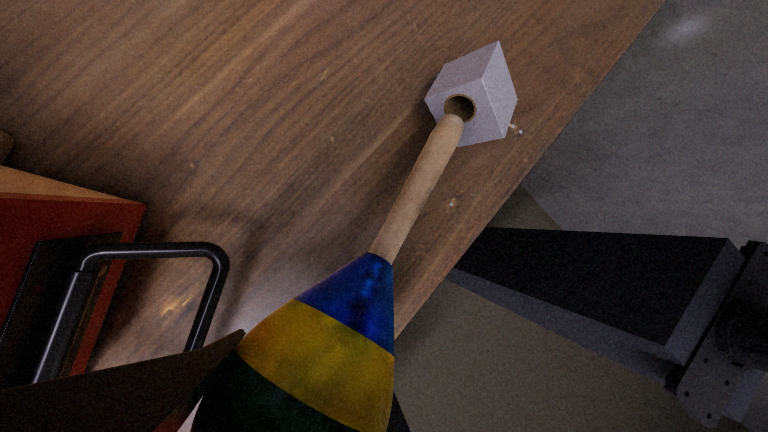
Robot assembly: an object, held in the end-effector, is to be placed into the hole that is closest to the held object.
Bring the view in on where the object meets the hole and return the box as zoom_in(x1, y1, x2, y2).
zoom_in(390, 40, 530, 180)
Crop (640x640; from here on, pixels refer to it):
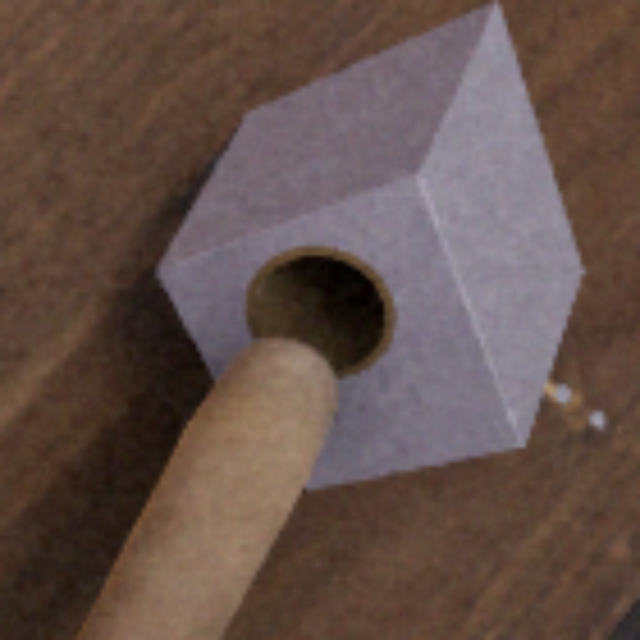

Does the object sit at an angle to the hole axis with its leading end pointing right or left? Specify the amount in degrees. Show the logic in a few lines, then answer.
Leading end at [288, 376]
30 mm back along its center line: [207, 528]
If it were straight, that would be at [214, 533]
The difference has a component of 8.4 px left
At about 8.28 px/mm, that's 8.4 / 8.28 = 1.0 mm
Its rear end leans asin(1.0 / 30) = 2° that way, so its leading end points right
Answer: right, 2 degrees

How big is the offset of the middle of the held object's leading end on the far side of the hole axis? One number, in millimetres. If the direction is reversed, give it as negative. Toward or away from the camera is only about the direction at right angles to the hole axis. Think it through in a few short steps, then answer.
Leading end at [288, 376], hole at [318, 316]
Gap along the axis ≈ 7.4 mm
Pushed straight in, it lands at [305, 341]
Its miss has a component of 28.7 px away from the camera
Scale that way ≈ 6.48 px/mm
Offset = 28.7 / 6.48 = 4.4 mm
Answer: 4.4
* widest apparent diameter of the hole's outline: 133 px
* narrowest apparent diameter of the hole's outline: 114 px
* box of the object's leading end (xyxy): [239, 330, 340, 420]
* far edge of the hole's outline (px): [294, 365]
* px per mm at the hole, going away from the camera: 6.6
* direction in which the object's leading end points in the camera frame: [0.45, -0.77, 0.46]
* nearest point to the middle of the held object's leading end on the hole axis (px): [301, 351]
